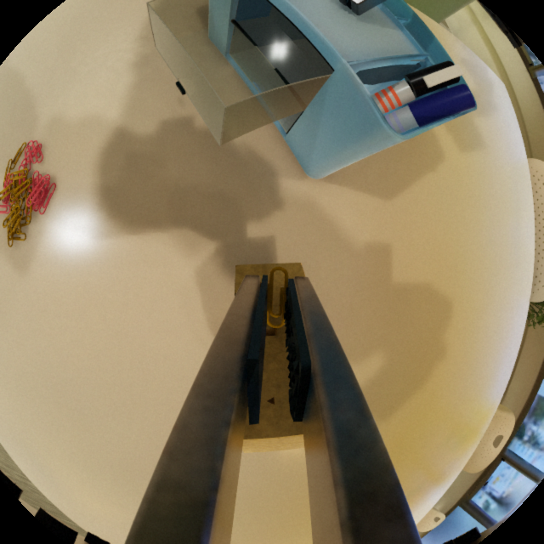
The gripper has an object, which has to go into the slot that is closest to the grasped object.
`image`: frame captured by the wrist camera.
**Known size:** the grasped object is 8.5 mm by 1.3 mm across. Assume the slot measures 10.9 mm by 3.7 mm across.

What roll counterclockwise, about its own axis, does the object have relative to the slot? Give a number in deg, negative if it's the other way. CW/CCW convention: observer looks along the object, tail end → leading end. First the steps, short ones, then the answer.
Across its leading end, its midline runs from (267, 326) to (282, 328)
Matched to the slot, that would run from (267, 328) to (282, 327)
So it's rolled about 16° clockwise
Answer: -16
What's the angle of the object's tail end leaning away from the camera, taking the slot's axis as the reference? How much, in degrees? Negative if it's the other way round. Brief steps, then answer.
If it were straight, the object would be seen about 37° from end-on
It's seen about 48° from end-on
Its tail end leans 48 - 37 = 11° away from the camera, so its leading end points towards the camera
Answer: 11
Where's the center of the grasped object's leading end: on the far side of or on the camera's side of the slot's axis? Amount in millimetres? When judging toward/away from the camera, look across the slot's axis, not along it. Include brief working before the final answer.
Leading end at (275, 327), slot at (264, 332)
Gap along the axis ≈ 2.8 mm
Pushed straight in, it lands at (274, 331)
Its miss has a component of 1.5 px away from the camera
Scale that way ≈ 1.84 px/mm
Offset = 1.5 / 1.84 = 0.8 mm
Answer: Far side, 0.8 mm
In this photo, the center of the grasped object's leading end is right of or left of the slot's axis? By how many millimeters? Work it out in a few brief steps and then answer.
Leading end at (275, 327), slot at (264, 332)
Gap along the axis ≈ 2.8 mm
Pushed straight in, it lands at (274, 331)
Its miss has a component of 9.8 px right
Scale that way ≈ 2.29 px/mm
Offset = 9.8 / 2.29 = 4.3 mm
Answer: Right, 4.3 mm
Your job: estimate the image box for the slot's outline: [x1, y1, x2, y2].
[252, 328, 277, 336]
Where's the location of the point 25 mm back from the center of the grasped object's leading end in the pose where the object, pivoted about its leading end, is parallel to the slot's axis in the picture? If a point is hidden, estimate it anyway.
(277, 285)
